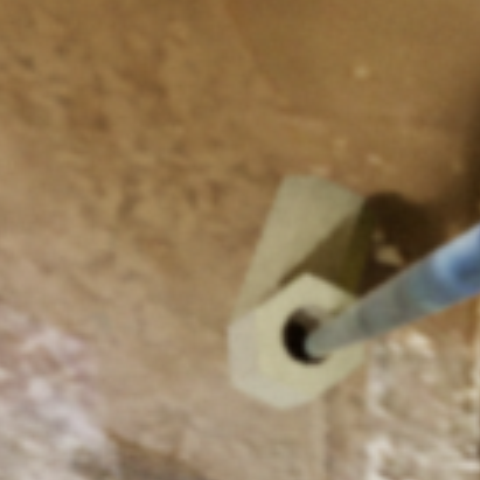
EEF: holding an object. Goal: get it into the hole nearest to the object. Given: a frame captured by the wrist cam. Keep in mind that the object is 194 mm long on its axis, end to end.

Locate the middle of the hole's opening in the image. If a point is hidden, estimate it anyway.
(310, 334)
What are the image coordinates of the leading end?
(317, 344)
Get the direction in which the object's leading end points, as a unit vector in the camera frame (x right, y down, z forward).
[-0.36, 0.34, 0.87]
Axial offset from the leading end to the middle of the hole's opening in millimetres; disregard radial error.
Can't tell exactly when looking along the axis: roughly 0 to 11 mm. A look from the side would settle it.
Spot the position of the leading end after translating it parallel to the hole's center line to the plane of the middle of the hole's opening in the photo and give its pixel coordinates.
(314, 345)
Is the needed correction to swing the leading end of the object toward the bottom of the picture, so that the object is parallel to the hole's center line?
no
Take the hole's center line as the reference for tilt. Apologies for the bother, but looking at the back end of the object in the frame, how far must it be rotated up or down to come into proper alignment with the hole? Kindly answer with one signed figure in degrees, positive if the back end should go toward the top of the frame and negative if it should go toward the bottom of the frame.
-2.7°
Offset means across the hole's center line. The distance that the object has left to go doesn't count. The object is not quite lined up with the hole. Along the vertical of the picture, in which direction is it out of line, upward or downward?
Downward
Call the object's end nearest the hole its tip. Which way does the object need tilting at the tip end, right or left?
Right
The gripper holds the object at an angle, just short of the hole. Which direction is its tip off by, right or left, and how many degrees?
Left, 4.7 degrees
